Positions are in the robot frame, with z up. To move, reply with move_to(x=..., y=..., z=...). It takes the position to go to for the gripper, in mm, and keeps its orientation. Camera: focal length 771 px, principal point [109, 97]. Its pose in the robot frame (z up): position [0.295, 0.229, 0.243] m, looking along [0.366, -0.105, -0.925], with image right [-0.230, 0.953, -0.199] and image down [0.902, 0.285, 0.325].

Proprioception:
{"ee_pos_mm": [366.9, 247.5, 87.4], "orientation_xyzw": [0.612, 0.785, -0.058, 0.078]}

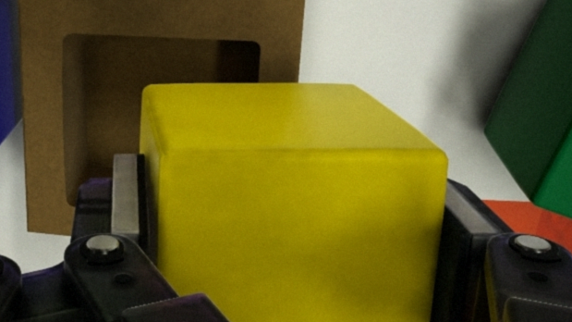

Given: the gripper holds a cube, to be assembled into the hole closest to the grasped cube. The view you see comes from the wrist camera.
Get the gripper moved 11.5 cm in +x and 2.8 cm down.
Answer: move_to(x=481.9, y=247.5, z=59.4)

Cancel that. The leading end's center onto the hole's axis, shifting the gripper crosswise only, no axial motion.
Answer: move_to(x=374.3, y=222.9, z=87.4)
